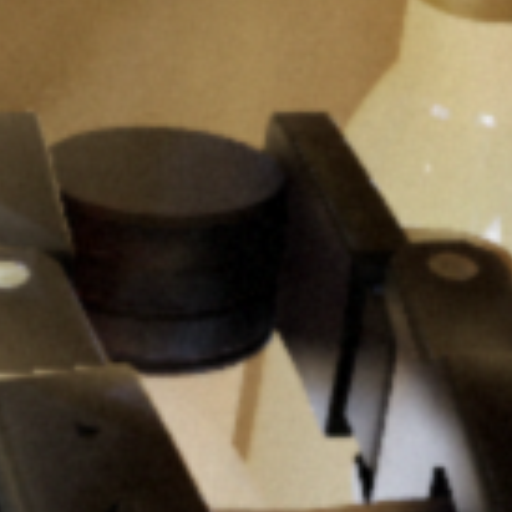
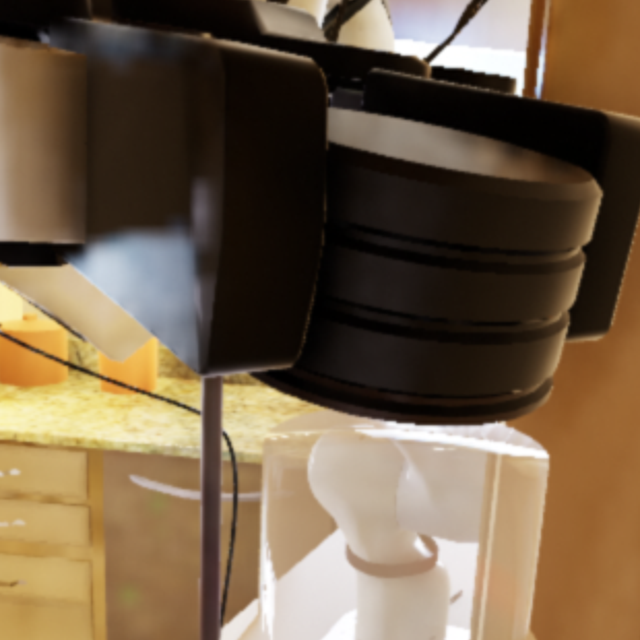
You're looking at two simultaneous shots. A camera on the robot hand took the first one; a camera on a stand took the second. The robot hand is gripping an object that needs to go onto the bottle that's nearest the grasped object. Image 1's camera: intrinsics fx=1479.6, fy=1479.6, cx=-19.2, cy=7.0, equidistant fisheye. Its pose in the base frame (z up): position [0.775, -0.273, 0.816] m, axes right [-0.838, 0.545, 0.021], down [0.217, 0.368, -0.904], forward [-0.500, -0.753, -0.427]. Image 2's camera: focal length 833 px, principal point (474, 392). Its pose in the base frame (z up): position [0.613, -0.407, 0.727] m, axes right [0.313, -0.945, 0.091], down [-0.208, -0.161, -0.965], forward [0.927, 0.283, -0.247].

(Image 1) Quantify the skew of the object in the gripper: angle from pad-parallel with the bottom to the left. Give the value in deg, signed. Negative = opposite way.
0
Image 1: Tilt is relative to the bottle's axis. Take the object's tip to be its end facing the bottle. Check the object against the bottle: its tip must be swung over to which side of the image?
Left
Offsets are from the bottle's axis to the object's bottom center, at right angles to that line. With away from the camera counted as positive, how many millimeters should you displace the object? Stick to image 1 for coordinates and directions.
4.2 mm
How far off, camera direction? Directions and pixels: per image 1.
4.2 mm too close to the camera.
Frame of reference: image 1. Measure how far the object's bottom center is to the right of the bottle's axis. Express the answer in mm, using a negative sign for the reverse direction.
0.4
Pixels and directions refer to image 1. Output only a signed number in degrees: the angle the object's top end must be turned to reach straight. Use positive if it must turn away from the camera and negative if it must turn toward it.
-10
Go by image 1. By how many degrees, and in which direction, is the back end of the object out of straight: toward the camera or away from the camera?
10°, away from the camera
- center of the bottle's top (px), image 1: (144, 344)
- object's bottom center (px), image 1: (150, 316)
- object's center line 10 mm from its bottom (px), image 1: (156, 239)
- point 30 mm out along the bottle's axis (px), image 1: (164, 133)
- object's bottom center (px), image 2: (390, 353)
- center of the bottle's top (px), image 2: (408, 445)
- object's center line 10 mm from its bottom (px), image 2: (409, 245)
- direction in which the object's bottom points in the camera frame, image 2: [-0.20, 0.90, 0.38]
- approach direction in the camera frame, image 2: [-0.09, 0.96, 0.25]
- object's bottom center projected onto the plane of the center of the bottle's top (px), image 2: (385, 431)
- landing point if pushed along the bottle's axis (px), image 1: (145, 365)
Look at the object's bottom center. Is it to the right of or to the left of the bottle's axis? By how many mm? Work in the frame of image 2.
2.2 mm left
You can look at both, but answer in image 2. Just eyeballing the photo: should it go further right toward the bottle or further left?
It should go further right.
